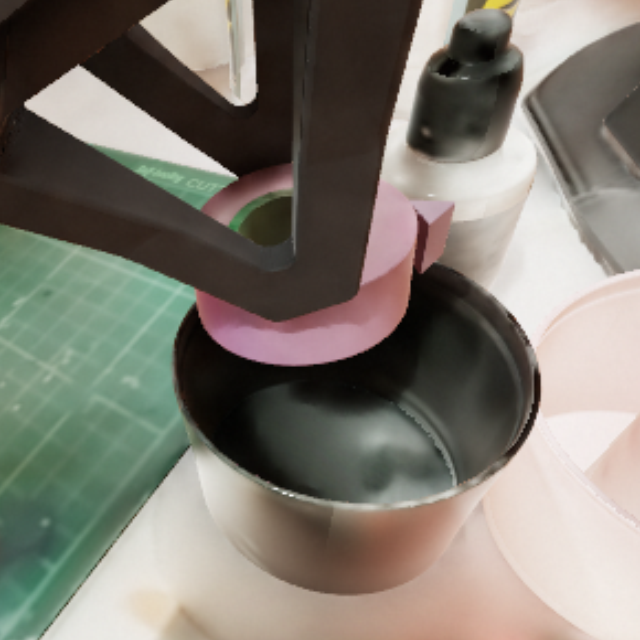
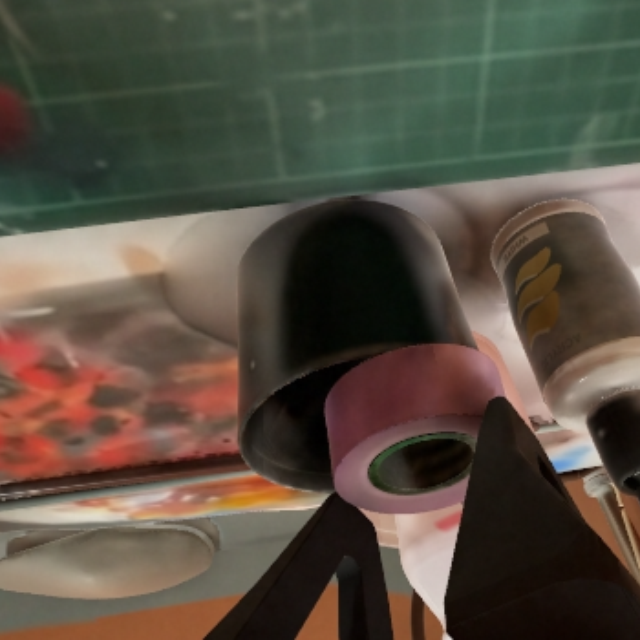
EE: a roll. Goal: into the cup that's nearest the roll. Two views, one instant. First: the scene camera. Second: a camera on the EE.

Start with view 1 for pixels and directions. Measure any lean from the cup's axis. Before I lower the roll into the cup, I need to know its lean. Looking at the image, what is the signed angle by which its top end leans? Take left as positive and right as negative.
2°
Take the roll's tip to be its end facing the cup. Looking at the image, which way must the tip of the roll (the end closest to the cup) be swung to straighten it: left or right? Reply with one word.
left
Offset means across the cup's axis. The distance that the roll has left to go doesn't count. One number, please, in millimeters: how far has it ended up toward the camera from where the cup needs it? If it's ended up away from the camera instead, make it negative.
-15.4 mm
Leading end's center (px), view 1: x=295, y=290
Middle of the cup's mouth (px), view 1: x=336, y=353
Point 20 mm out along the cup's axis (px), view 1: x=345, y=283
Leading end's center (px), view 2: x=413, y=398
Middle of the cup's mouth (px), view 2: x=370, y=431
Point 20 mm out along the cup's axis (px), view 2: x=383, y=505
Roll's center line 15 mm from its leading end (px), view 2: x=426, y=453
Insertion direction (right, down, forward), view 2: [-0.17, -0.73, 0.66]
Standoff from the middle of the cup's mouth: 1.4 mm
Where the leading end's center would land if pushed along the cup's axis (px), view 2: x=412, y=393
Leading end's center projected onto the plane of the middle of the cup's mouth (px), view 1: x=294, y=295
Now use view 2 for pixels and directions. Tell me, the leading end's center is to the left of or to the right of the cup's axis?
Right
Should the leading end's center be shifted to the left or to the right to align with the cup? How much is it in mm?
Left, 12.0 mm
